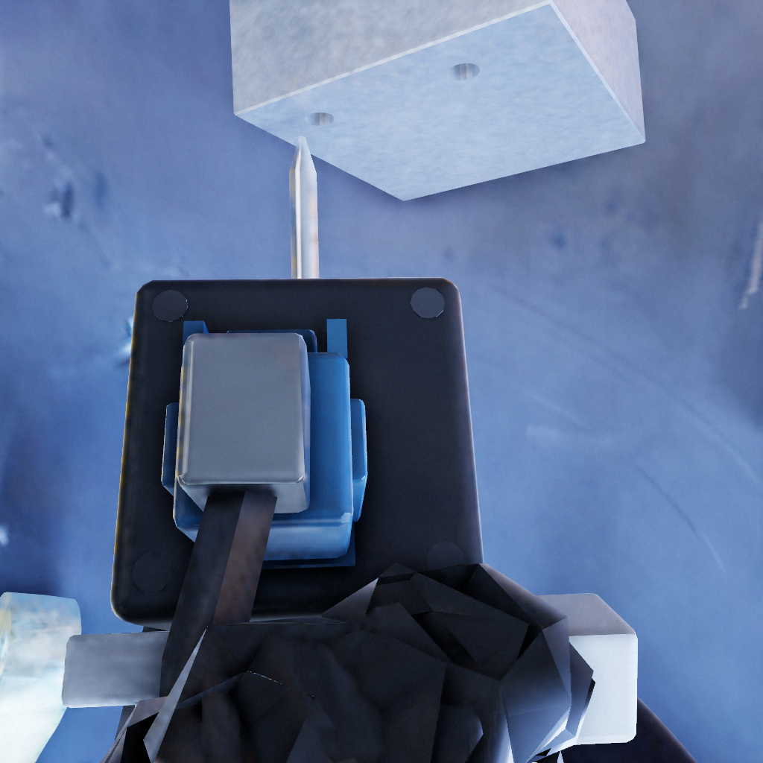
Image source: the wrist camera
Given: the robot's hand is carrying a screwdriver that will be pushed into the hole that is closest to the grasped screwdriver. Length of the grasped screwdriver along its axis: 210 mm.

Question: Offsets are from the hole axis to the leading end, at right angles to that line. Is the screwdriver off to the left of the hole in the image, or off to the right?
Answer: It's off to the left.
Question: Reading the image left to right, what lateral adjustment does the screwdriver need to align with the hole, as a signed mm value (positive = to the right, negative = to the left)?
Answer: +4 mm
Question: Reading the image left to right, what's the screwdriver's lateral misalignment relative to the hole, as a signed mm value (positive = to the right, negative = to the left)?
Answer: -4 mm
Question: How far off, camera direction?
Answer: 3 mm too close to the camera.
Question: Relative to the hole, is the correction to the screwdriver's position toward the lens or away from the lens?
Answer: Away from the lens
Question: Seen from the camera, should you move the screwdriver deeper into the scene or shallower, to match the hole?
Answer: Deeper
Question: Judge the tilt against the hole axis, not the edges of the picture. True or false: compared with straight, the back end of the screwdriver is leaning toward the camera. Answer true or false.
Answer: false
